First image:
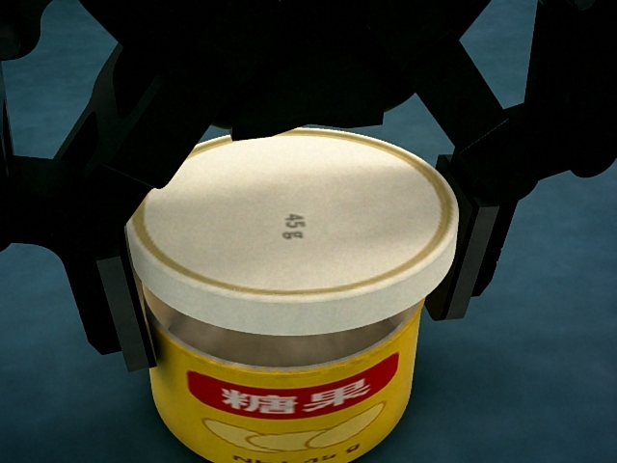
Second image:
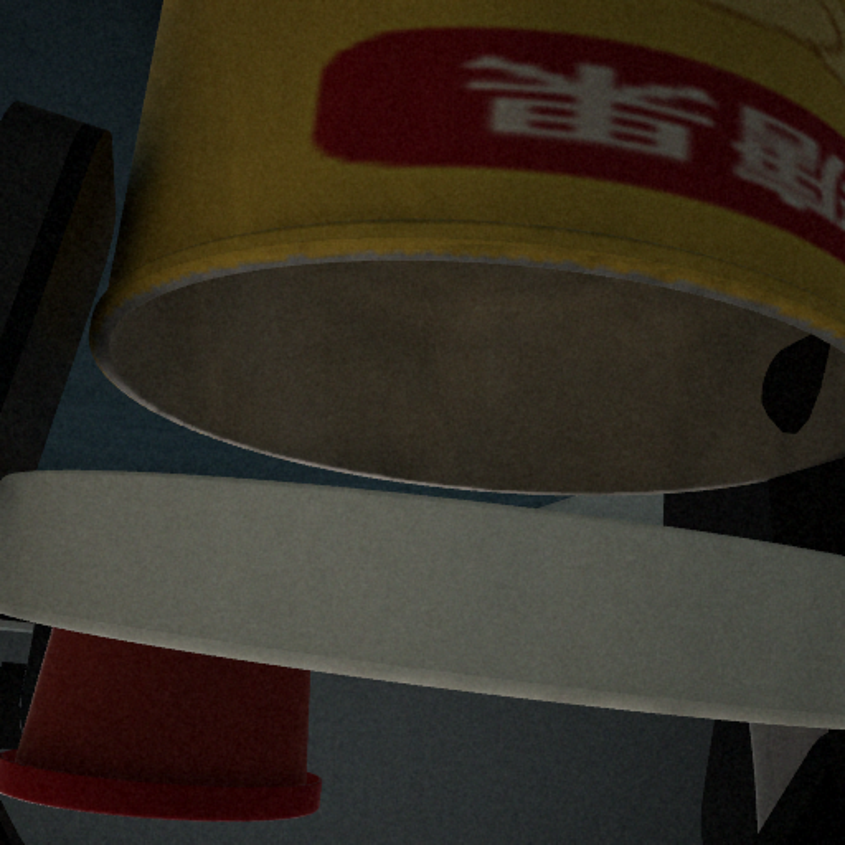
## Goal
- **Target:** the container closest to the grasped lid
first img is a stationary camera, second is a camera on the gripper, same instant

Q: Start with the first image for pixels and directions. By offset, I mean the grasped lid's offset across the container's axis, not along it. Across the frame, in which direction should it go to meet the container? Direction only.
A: left

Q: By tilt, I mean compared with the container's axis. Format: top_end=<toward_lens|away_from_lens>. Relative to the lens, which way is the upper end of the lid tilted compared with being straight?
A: top_end=away_from_lens

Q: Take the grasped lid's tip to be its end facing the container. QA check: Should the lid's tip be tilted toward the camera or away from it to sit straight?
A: The tip should be tilted 5° away from the camera.

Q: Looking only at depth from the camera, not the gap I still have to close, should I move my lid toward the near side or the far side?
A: Toward the far side.

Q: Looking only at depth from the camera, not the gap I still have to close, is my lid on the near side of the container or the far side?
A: It's on the near side.
